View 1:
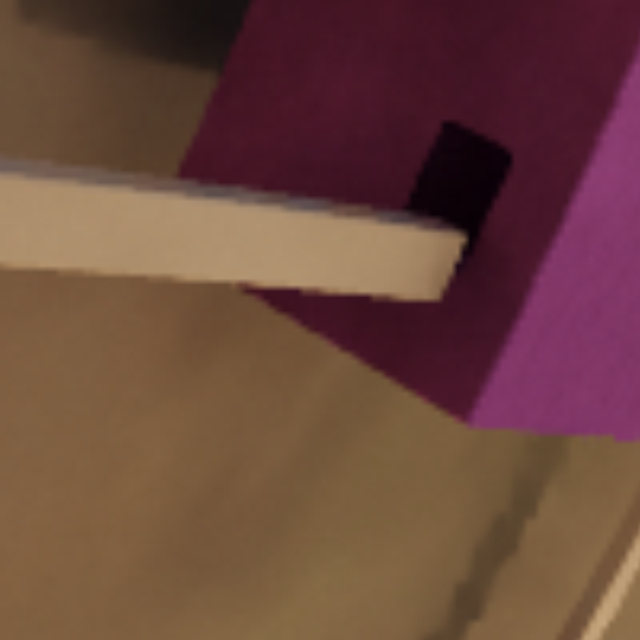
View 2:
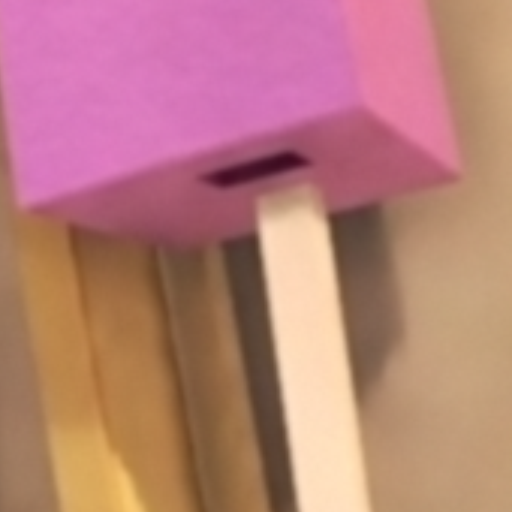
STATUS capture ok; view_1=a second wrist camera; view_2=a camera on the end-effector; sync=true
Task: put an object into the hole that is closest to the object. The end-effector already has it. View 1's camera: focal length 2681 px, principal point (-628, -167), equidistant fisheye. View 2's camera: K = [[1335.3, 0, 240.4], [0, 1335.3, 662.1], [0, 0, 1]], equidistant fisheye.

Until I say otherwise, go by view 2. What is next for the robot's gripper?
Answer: Tilt the object's rear end 5.5° to the far side, pivoting on its leading end. Shift the object 3 mm left and 5 mm to the far side. Then slide it straight in.
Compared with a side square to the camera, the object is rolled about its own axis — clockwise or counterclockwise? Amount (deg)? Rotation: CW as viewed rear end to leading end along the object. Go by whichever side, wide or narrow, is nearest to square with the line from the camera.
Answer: Counterclockwise, 19.9°
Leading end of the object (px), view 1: (437, 259)
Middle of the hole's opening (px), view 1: (452, 197)
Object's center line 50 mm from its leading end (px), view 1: (92, 244)
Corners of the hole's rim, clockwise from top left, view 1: (444, 116), (516, 153), (459, 278), (390, 239)
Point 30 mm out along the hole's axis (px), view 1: (250, 151)
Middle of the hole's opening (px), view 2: (254, 170)
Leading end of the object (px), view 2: (288, 193)
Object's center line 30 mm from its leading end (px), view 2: (343, 492)
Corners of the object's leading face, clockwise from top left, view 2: (253, 198), (309, 180), (322, 189), (267, 205)
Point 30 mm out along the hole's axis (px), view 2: (305, 458)
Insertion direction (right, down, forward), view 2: [-0.17, -0.98, -0.09]
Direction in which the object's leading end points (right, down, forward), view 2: [-0.17, -0.99, 0.01]
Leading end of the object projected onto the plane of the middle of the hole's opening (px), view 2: (280, 152)
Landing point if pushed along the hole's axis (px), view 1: (463, 264)
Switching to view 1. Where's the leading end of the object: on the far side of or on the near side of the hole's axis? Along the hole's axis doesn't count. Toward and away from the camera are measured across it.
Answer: Near side
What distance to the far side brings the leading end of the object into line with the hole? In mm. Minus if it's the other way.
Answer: 2
